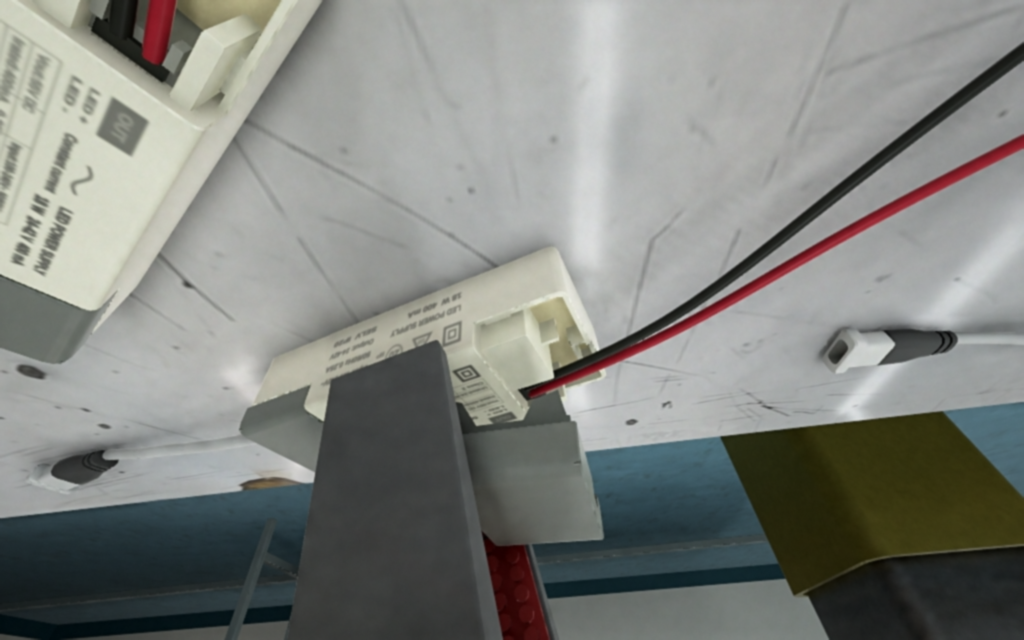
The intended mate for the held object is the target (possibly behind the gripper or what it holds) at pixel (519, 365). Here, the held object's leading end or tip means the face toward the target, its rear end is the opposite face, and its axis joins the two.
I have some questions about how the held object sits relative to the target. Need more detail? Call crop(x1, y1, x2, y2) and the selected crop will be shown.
crop(270, 290, 600, 620)
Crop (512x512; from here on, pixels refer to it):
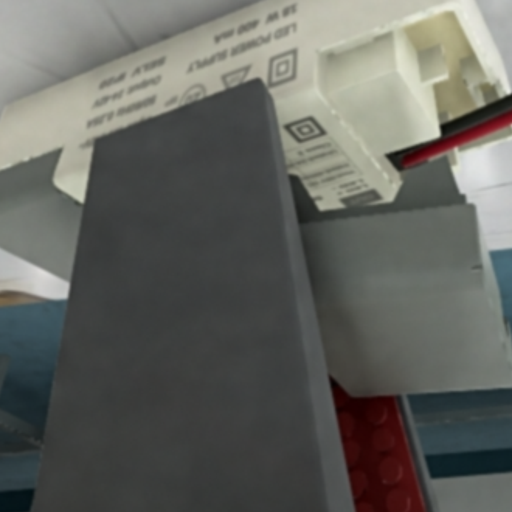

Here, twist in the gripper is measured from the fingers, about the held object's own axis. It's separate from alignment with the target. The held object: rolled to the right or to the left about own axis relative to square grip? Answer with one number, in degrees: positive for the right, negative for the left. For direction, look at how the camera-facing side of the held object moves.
0

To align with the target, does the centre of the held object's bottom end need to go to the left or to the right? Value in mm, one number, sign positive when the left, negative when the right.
-0.2

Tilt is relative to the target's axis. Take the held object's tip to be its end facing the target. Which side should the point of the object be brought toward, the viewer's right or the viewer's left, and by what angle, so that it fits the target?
The viewer's left, 4°

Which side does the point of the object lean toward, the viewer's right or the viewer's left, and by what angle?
The viewer's right, 4°

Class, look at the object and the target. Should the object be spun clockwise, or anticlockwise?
anticlockwise

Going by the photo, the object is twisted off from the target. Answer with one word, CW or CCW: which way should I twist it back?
CCW

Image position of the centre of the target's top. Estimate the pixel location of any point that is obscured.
[386, 116]

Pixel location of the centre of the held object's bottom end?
[394, 229]

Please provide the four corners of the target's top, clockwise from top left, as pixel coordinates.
[324, 95], [397, 68], [443, 136], [377, 157]

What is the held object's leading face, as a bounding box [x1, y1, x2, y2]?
[281, 150, 485, 286]

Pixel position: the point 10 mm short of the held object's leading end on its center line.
[395, 297]

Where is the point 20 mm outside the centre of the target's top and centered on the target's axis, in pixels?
[396, 224]

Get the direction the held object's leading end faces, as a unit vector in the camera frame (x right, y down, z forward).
[0.01, -0.71, 0.70]

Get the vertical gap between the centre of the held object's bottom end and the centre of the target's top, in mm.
20.4

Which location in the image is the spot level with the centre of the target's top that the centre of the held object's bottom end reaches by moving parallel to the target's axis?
[385, 118]

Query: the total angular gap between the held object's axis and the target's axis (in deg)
4
